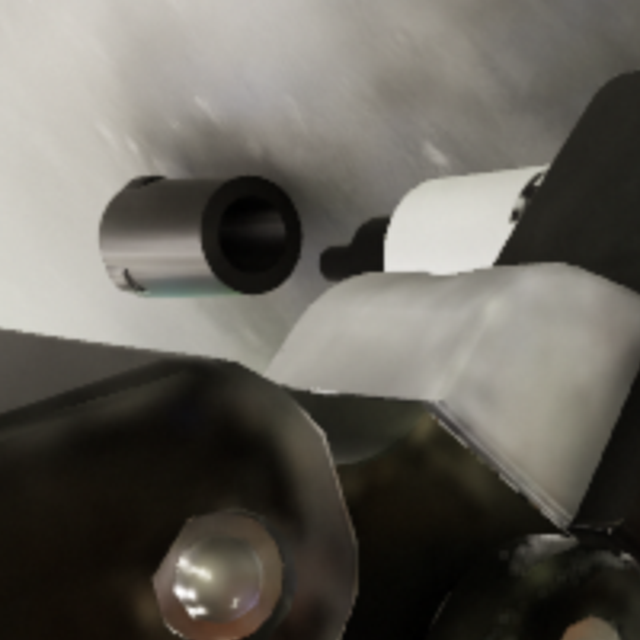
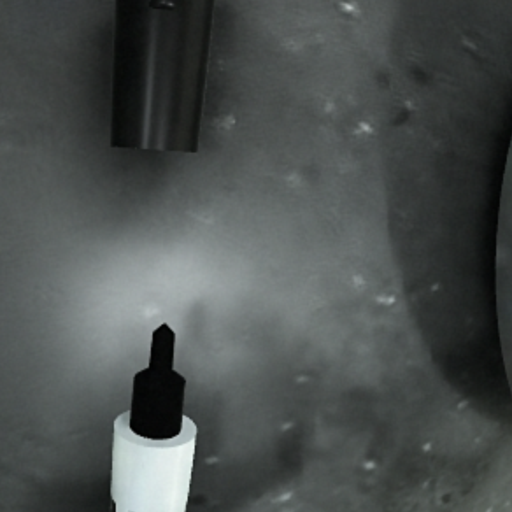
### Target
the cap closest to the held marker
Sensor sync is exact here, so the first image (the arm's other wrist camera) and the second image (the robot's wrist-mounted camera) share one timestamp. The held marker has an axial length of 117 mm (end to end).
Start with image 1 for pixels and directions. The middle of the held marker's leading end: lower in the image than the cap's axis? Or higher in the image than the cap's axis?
lower

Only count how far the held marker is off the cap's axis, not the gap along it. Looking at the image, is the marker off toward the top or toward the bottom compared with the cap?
It's off toward the bottom of the image.

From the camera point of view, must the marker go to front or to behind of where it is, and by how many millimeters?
To behind, 9.0 mm

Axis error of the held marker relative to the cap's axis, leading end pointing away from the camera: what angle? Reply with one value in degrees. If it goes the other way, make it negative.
-1

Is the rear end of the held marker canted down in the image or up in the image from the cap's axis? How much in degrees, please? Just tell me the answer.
0 deg

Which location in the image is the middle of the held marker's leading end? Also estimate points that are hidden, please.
(323, 264)

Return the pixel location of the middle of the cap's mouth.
(252, 235)

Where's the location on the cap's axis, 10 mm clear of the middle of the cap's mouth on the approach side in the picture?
(292, 233)

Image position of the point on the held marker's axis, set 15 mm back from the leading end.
(410, 261)

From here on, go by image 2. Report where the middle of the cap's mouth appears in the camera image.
(153, 149)

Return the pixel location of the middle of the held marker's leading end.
(164, 322)

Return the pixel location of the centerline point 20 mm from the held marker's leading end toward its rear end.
(155, 421)

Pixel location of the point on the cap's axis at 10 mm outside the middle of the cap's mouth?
(150, 203)

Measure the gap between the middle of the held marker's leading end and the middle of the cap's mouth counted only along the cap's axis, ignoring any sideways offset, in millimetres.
29.9

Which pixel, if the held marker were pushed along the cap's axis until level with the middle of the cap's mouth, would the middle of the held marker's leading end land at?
(178, 151)

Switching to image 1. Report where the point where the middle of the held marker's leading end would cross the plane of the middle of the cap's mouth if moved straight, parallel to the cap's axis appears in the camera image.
(195, 265)

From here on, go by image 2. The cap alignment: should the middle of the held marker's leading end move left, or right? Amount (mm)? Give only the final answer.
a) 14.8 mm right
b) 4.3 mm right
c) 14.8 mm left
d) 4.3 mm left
d

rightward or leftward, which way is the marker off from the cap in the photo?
rightward
